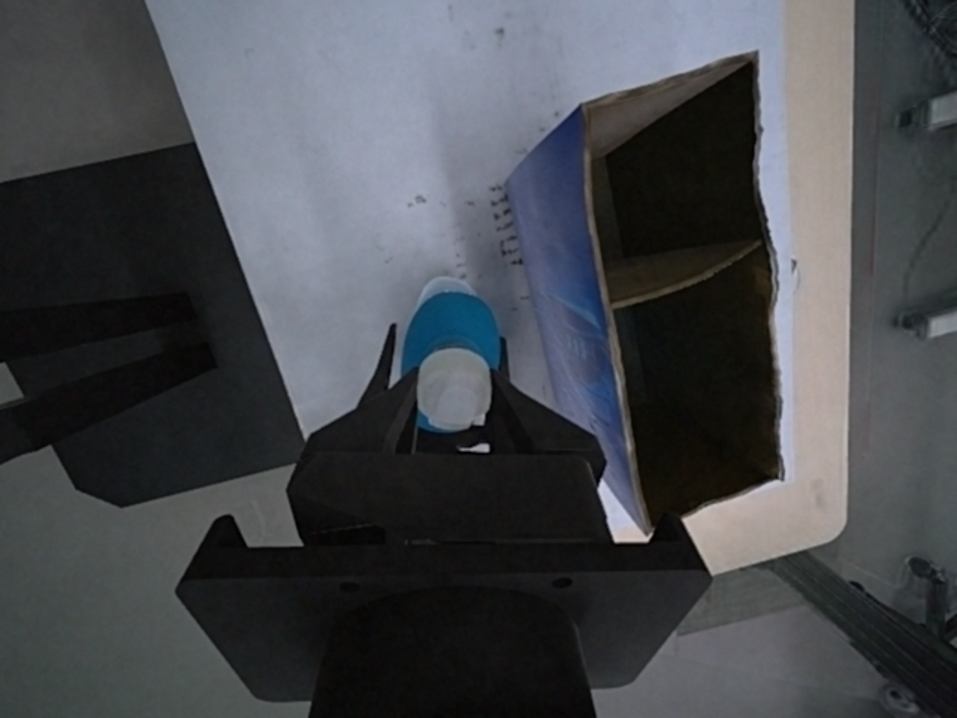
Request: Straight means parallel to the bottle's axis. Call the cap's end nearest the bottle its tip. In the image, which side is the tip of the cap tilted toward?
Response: Right
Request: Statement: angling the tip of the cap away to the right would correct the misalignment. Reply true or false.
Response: false
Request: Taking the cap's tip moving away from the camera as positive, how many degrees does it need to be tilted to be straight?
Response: 25.9°
